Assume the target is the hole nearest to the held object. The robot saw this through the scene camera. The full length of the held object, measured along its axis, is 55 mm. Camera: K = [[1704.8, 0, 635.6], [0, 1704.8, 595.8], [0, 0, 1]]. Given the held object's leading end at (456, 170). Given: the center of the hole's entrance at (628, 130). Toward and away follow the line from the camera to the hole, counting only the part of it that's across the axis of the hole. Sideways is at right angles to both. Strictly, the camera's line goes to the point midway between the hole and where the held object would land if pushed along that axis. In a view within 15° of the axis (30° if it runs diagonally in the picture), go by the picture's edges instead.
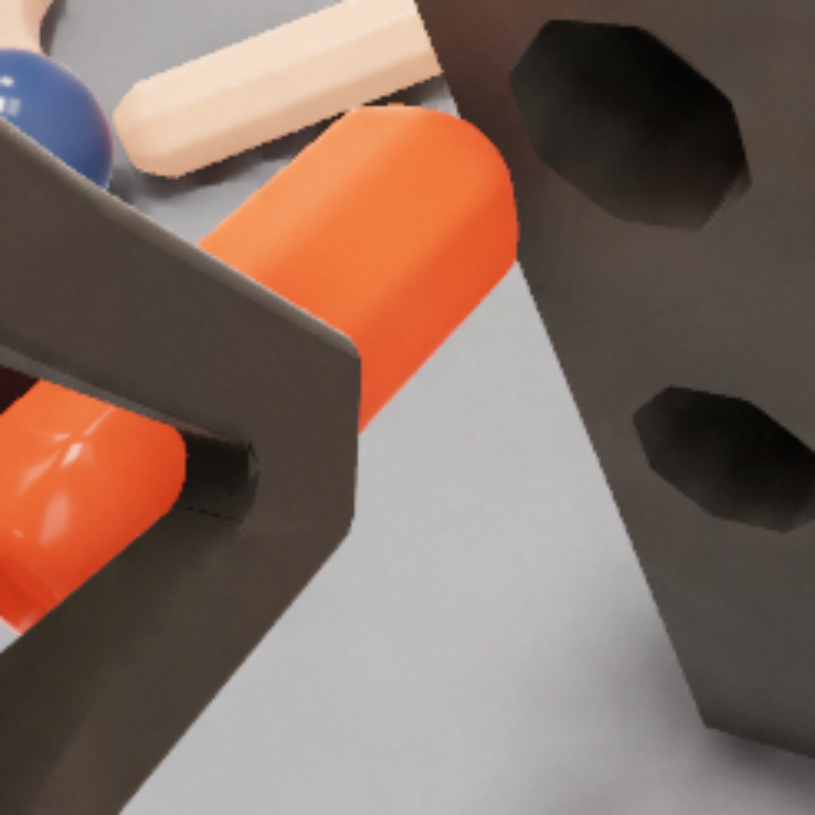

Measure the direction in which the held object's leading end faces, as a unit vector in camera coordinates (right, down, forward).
[0.46, -0.66, 0.60]
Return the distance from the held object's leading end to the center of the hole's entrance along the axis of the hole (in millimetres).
6.9 mm
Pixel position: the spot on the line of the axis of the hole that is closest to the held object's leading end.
(591, 186)
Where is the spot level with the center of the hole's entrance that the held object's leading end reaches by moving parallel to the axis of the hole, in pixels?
(494, 117)
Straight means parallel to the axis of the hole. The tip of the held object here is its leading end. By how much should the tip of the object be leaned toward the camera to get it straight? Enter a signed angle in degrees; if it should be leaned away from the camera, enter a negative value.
9°
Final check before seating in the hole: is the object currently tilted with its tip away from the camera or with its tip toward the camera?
It is tilted with its tip 9° away from the camera.
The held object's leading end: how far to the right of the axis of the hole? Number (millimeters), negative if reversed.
-9.7
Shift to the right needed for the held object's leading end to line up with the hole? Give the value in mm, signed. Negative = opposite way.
9.7
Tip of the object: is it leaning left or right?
Right.
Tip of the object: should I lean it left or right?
Left.
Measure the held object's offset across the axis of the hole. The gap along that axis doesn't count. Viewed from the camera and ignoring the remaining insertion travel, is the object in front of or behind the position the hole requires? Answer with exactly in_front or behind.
behind
